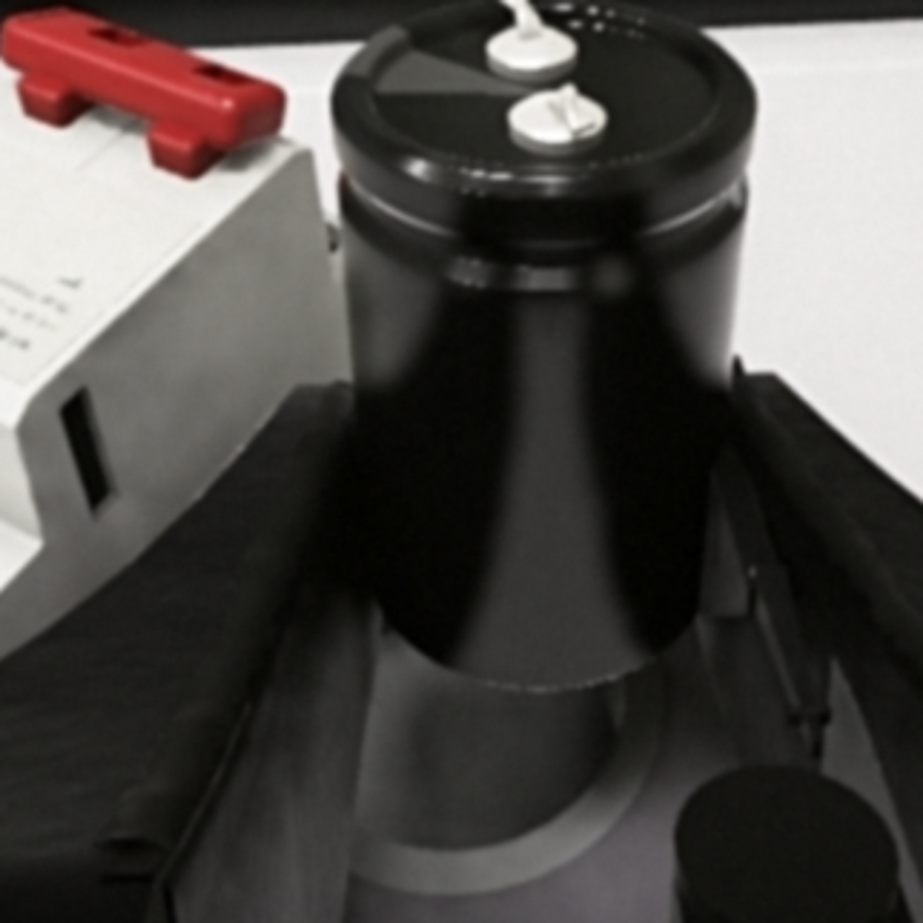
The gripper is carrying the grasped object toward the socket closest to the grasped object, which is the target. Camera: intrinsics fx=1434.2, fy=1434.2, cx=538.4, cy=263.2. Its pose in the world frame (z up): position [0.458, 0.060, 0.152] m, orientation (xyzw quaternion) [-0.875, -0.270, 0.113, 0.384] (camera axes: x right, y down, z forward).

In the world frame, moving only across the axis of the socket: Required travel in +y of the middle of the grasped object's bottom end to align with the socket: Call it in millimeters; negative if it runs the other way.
-4.3

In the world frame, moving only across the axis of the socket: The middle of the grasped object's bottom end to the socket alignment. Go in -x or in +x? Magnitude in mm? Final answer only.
5.9 mm -x

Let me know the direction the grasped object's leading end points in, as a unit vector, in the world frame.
[0.09, -0.13, -0.99]

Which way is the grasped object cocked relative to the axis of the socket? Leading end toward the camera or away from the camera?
toward

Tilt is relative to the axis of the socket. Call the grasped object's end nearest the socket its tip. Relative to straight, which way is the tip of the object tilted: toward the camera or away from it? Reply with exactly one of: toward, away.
toward

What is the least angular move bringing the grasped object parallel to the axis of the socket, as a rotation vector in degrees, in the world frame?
[7, 5, 0]

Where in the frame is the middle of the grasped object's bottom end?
(539,563)

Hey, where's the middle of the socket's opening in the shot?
(456,686)

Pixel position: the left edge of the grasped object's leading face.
(368,567)

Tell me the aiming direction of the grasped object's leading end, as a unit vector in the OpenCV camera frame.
[-0.01, 0.83, 0.56]

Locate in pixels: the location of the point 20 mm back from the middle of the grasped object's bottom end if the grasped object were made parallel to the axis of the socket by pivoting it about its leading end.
(542,399)

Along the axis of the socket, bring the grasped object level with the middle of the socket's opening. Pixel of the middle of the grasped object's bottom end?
(537,684)

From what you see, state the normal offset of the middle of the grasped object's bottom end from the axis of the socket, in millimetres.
7.3
